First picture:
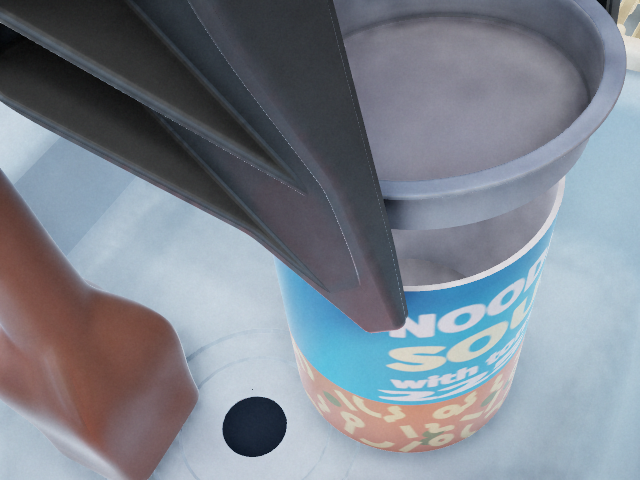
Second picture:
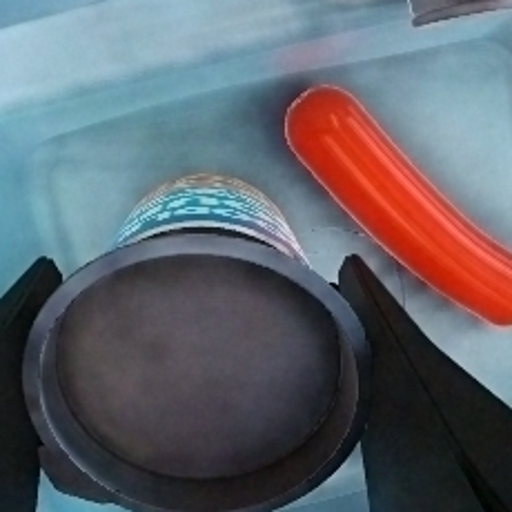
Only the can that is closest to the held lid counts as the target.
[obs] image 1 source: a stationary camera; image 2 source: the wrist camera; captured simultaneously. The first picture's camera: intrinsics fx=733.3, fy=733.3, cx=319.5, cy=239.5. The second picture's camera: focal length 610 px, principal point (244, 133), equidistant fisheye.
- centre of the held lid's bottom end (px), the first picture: (424, 110)
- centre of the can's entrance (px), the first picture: (407, 163)
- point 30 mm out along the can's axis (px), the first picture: (409, 44)
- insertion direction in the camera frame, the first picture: [0.08, 0.59, 0.80]
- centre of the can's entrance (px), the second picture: (202, 352)
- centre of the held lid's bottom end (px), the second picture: (198, 369)
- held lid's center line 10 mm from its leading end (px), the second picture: (197, 397)
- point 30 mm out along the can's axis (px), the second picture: (200, 417)
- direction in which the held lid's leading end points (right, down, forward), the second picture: [-0.04, -0.18, 0.98]
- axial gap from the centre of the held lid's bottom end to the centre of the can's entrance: 16.1 mm
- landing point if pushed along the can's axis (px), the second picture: (200, 339)
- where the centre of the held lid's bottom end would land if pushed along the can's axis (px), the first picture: (422, 169)
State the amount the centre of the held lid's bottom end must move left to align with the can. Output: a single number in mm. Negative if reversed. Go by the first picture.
+3.0
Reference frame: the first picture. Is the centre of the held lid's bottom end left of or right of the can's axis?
right
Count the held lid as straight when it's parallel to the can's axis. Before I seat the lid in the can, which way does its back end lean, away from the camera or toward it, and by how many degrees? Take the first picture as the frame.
Away from the camera, by 4 degrees.
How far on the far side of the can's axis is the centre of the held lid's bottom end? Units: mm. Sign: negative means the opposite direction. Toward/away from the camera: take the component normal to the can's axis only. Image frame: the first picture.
-1.5
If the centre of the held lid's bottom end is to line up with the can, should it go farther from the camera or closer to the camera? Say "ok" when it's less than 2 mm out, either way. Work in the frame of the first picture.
ok
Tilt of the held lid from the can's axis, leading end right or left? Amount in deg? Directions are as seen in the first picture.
right, 5°
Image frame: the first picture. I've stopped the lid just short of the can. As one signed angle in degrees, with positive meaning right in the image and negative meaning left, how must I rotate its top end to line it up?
5°
